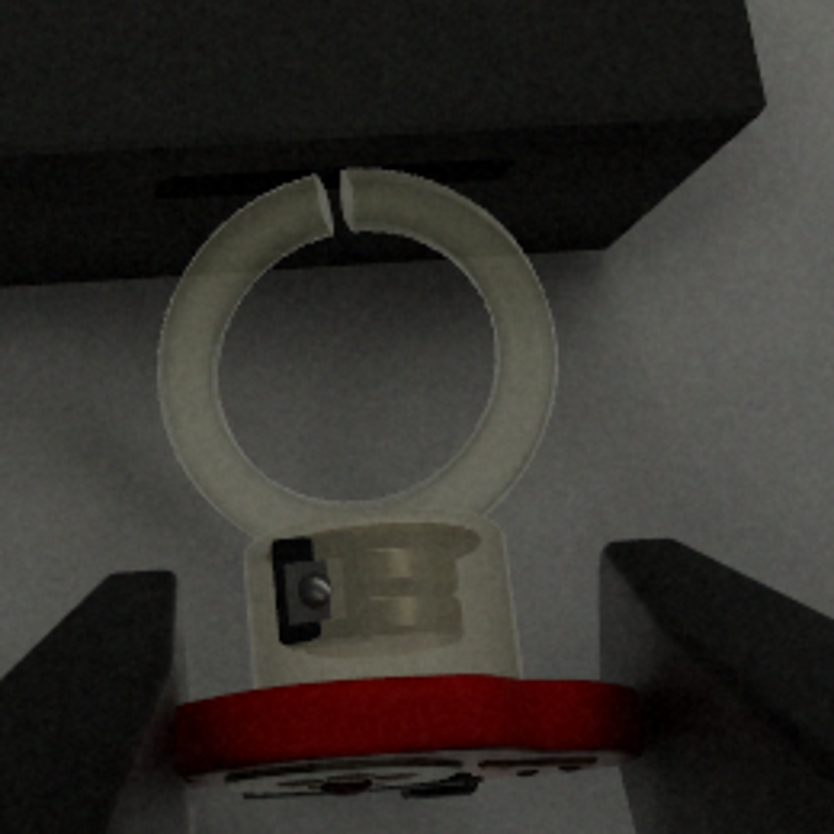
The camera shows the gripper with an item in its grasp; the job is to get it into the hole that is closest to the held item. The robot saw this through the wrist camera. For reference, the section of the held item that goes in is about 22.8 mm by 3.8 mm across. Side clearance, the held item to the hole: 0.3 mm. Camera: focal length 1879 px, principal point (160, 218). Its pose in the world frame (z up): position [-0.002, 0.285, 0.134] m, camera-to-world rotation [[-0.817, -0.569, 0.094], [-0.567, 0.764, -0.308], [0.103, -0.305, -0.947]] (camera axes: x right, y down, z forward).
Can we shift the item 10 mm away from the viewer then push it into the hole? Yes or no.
No. Tilt the item's tail end 4.1° away from the viewer, pivoting on its leading end. Roll it 22.7° clockwise, as seen from its tail end. Then make that move, and push it straight in.
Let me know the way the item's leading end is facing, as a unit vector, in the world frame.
[0.62, -0.78, -0.06]
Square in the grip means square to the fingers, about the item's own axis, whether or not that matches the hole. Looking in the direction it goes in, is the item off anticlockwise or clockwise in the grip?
anticlockwise
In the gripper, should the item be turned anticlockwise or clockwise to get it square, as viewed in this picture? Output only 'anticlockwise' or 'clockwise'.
clockwise
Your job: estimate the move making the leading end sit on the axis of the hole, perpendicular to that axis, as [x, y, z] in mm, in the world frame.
[-1.8, -1.5, -9.5]
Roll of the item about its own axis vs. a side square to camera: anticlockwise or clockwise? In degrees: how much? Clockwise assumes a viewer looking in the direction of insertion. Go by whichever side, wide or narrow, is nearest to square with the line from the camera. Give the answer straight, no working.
Anticlockwise, 9.8°
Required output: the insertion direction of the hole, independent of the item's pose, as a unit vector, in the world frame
[0.65, -0.76, 0.00]
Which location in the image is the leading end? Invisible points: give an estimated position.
(333, 177)
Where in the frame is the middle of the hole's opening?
(335, 178)
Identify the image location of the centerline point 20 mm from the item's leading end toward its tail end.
(368, 511)
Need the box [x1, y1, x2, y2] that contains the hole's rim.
[152, 157, 520, 199]
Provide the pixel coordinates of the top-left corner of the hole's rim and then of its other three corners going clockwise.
(159, 177), (520, 157), (501, 179), (152, 199)
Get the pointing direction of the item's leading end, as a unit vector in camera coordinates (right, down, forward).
[-0.07, -0.93, 0.36]
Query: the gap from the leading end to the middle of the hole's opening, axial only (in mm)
3 mm
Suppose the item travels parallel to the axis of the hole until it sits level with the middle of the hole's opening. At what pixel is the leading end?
(327, 129)
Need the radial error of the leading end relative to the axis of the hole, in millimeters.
10 mm
